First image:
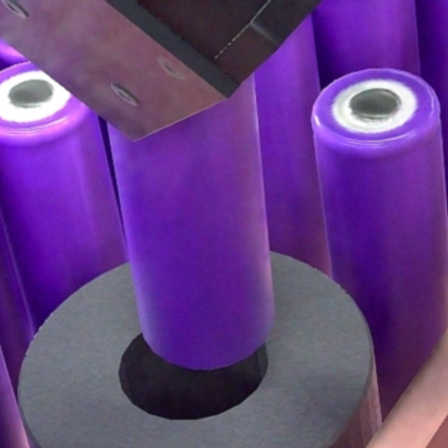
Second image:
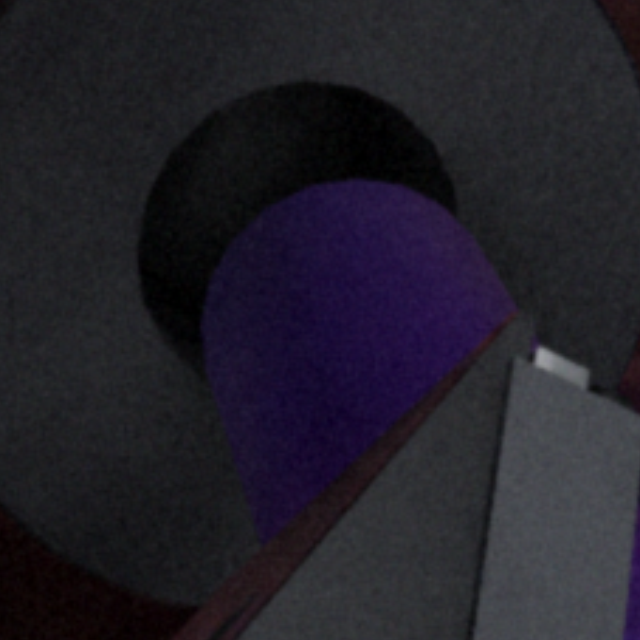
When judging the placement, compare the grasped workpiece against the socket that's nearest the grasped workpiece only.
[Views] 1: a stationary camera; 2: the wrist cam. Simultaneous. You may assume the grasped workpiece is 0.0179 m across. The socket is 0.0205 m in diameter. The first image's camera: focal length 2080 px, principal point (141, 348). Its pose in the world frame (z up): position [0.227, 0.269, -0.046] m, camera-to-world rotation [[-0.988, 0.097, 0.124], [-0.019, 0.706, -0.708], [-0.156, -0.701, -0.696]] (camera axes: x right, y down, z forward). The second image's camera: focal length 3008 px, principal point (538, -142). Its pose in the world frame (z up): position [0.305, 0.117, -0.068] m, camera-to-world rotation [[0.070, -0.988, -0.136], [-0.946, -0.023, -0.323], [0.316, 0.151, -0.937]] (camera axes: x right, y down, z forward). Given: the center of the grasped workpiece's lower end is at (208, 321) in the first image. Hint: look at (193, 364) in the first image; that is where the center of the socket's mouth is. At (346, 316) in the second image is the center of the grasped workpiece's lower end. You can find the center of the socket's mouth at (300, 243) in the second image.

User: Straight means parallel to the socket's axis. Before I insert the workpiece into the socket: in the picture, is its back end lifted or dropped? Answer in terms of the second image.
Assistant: Dropped

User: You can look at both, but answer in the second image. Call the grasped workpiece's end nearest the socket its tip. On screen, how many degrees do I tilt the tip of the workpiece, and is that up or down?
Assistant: 2°, down

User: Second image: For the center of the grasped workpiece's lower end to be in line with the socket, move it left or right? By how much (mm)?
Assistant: Left, 1.3 mm

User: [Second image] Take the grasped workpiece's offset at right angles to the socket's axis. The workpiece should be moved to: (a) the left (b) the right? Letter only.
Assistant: a

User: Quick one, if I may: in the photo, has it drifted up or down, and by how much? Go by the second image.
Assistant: Down, 3.0 mm

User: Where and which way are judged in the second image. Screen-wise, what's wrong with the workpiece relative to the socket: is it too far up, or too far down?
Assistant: It's too far down on the screen.

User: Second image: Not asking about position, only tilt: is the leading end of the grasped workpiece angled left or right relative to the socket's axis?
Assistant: Right

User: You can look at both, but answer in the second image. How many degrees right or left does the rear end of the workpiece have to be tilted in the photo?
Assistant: 6° right.

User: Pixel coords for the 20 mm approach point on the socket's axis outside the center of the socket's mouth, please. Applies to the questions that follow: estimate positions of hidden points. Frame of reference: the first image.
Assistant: (171, 256)

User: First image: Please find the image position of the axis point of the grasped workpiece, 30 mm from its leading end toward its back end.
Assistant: (187, 165)

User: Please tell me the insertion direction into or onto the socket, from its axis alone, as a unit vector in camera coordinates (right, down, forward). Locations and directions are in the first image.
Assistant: [0.16, 0.70, 0.70]

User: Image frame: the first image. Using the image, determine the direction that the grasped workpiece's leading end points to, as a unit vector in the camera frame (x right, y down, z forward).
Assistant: [0.11, 0.63, 0.77]

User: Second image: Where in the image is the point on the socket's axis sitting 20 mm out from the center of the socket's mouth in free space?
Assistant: (386, 339)

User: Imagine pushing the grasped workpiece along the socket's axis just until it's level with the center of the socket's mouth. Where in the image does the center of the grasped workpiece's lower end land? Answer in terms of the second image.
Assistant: (321, 287)

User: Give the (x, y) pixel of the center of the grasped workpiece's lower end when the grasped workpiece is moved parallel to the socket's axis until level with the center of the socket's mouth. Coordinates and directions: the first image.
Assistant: (214, 354)
